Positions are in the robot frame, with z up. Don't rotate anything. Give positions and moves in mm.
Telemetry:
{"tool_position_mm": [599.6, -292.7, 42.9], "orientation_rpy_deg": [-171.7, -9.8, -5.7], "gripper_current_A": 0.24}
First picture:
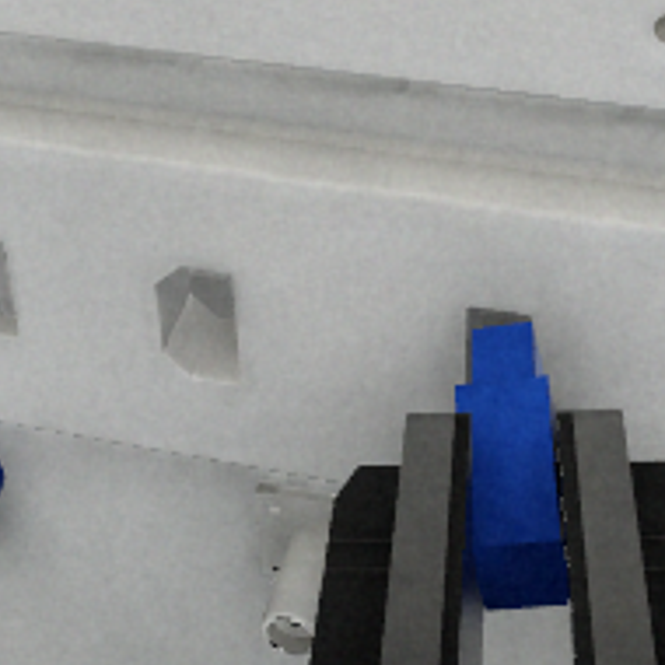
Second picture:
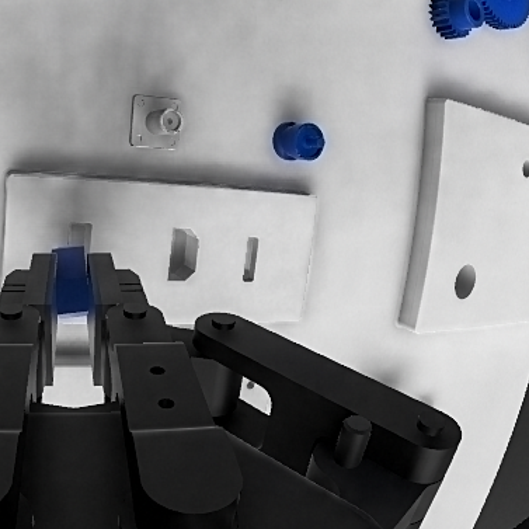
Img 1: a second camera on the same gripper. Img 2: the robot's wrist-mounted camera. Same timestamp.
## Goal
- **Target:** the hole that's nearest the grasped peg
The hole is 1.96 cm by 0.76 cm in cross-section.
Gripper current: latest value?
0.24 A

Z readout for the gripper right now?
42.9 mm

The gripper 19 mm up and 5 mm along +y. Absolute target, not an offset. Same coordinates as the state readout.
[599.6, -287.7, 61.9]
